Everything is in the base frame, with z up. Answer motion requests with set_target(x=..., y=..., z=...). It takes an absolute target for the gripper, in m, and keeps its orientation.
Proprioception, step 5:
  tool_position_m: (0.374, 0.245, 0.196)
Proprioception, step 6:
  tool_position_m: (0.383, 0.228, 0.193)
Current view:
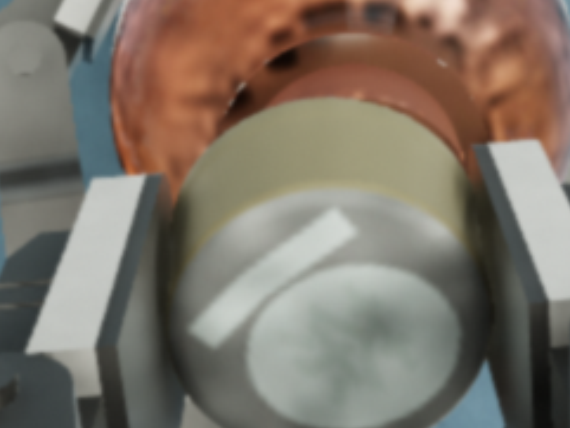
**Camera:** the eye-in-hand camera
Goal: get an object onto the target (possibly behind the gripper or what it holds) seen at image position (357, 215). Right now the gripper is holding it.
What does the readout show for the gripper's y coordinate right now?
0.228

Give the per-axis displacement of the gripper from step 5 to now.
(0.009, -0.017, -0.003)

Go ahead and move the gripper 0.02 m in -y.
set_target(x=0.383, y=0.208, z=0.193)
